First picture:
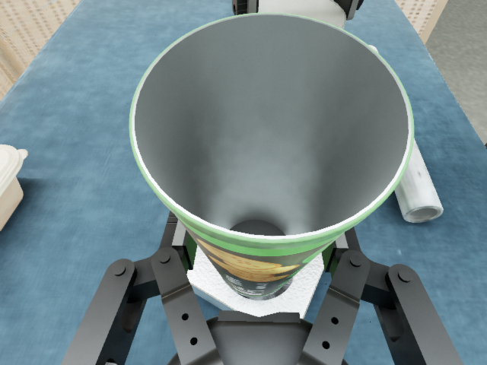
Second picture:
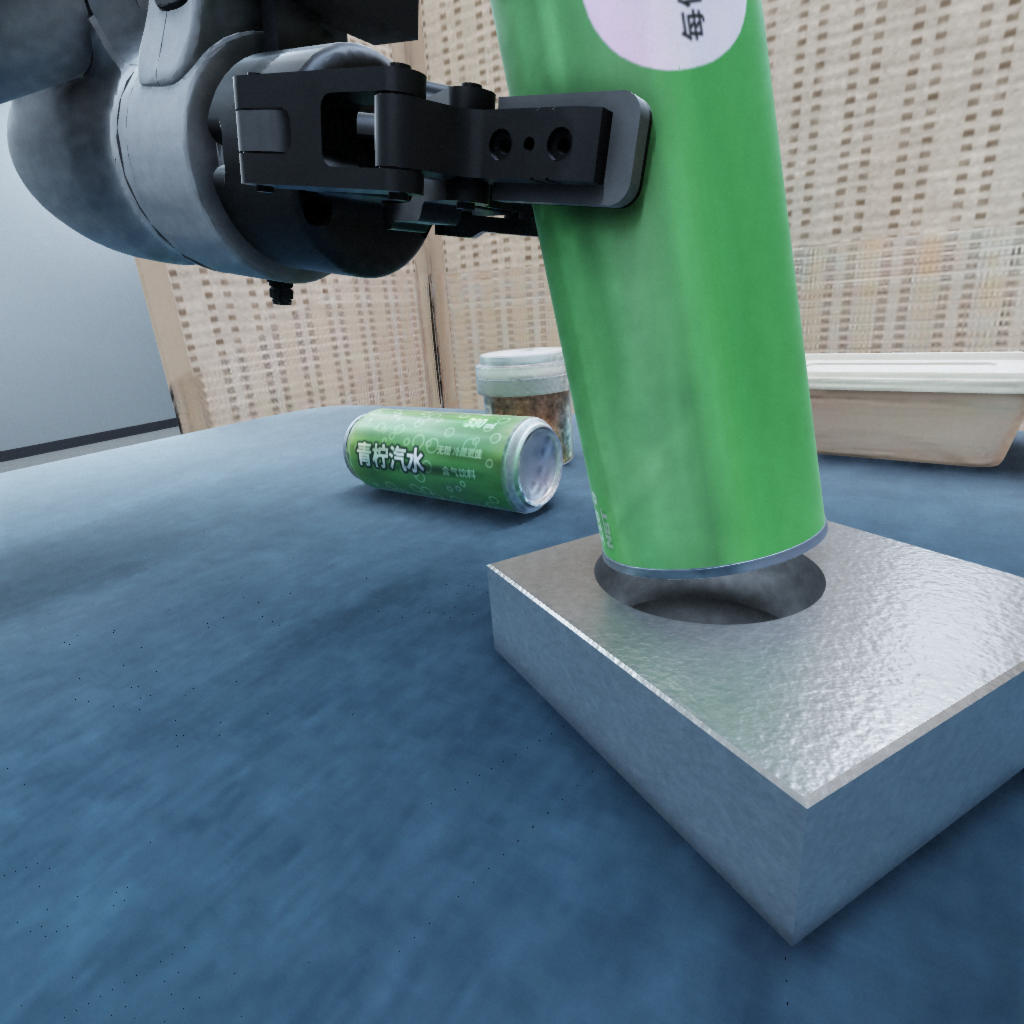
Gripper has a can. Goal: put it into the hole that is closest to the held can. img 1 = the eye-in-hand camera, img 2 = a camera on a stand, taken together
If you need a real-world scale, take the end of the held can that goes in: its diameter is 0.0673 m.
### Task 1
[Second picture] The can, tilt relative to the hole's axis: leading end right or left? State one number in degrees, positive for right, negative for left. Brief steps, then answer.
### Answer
Leading end at [708, 538]
50 mm back along its center line: [682, 381]
If it were straight, that would be at [714, 378]
The difference has a component of 31.8 px left
At about 3.56 px/mm, that's 31.8 / 3.56 = 8.9 mm
Its upper end leans asin(8.9 / 50) = 10° that way, so its leading end points right
Answer: 10
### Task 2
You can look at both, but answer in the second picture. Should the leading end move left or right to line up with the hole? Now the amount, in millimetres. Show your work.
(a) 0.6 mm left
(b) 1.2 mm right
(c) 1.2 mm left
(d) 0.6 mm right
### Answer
Leading end at [708, 538], hole at [703, 569]
Gap along the axis ≈ 9.2 mm
Pushed straight in, it lands at [707, 565]
Its miss has a component of 3.8 px right
Scale that way ≈ 3.3 px/mm
Offset = 3.8 / 3.3 = 1.2 mm
Answer: c
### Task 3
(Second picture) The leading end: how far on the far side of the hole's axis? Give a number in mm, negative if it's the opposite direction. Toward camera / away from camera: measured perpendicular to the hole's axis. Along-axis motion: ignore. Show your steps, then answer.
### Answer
The second picture: leading end at [708, 538], hole at [703, 569]
The first picture: leading end at [255, 256], hole at [258, 260]
Let g be the gap along the axis, d the offset away from the second picture's camera, and s the offset to the right in the second picture
s ≈ 1.2 mm
In the second picture it looks 9.7 mm out along the axis: 0.91 g + 0.42 d = 9.7
In the first picture it looks -3.6 mm across the axis (right is positive): -0.92 d - 0.38 s = -3.6
Solving: g = 9.1 mm, d = 3.4 mm
Answer: 3.4
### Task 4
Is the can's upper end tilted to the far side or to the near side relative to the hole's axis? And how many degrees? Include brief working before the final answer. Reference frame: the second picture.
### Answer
If it were straight, the can would be seen about 68° from end-on
It's seen about 72° from end-on
Its upper end leans 72 - 68 = 4° to the far side, so its leading end points to the near side
Answer: 4° to the far side
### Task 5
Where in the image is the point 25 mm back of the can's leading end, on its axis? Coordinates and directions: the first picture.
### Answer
[255, 250]
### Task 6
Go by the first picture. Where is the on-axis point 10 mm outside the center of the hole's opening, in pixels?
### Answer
[259, 256]
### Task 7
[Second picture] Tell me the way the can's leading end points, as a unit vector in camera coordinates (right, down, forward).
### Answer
[0.23, 0.95, 0.21]
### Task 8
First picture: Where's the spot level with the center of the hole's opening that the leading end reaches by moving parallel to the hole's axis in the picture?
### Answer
[254, 260]
